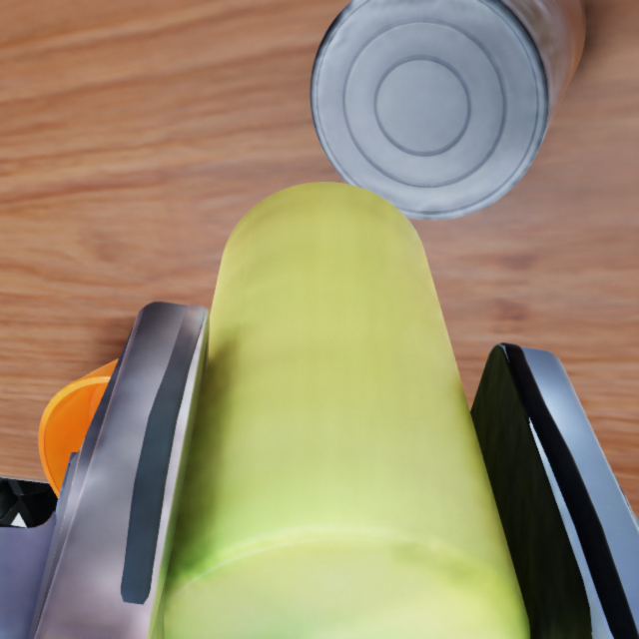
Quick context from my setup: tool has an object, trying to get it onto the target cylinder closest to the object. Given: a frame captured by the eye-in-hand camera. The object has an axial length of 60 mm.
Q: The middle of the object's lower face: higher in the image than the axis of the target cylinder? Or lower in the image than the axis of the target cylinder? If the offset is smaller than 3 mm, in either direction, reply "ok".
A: lower

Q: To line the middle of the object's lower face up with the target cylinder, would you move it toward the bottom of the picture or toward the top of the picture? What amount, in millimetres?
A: up, 13 mm

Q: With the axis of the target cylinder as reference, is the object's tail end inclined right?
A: yes

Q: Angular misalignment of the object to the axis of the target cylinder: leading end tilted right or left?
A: left

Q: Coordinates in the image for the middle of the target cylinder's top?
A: [421, 107]

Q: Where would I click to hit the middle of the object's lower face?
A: [323, 276]

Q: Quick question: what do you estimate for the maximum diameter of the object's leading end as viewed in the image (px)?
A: 205 px

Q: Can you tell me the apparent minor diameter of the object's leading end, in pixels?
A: 179 px

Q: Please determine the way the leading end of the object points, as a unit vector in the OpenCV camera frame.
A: [-0.01, -0.54, 0.84]

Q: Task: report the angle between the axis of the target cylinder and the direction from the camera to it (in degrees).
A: 22°

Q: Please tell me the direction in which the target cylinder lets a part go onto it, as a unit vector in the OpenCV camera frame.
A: [0.38, -0.50, 0.78]

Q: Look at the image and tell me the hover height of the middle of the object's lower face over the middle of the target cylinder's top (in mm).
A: 41 mm

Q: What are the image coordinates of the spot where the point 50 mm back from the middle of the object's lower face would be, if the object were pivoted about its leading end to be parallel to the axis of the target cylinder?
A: [120, 525]

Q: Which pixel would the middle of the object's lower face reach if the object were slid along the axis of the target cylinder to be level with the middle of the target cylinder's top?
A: [405, 176]
